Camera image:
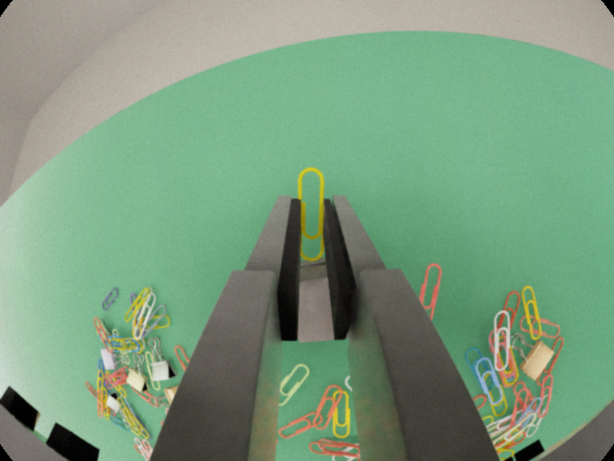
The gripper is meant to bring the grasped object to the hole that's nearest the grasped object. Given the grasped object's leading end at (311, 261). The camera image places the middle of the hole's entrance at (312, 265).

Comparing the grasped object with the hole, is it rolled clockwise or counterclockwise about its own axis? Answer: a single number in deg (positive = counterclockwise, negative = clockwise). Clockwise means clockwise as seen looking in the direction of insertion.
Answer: 4
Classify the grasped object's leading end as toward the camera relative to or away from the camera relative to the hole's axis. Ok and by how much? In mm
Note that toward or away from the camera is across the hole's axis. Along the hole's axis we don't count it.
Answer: 1 mm away
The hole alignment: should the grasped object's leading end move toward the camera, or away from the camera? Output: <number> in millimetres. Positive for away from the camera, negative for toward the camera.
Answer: -1
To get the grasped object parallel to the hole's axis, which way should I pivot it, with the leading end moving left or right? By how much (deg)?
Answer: 13° right
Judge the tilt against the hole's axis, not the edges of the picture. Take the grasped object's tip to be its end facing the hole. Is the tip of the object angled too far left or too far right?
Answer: Too far left
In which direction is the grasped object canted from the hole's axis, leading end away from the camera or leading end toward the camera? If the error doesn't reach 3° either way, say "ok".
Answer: away
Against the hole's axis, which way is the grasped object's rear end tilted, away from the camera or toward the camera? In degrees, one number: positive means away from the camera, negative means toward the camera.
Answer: -8
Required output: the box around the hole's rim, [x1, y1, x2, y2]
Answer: [299, 262, 326, 268]
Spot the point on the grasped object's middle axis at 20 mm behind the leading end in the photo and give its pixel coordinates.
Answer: (312, 207)
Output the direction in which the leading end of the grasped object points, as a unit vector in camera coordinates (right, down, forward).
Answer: [-0.01, 0.89, 0.46]
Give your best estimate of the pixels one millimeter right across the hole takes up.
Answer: 2.9
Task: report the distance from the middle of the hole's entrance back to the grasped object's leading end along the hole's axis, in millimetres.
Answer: 1
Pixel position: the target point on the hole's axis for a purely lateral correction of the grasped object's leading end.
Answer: (311, 261)
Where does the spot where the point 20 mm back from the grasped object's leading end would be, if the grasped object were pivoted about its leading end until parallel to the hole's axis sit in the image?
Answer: (296, 206)
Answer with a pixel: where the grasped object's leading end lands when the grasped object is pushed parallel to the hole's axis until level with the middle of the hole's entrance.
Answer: (312, 264)
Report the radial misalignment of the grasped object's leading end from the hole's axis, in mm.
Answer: 1
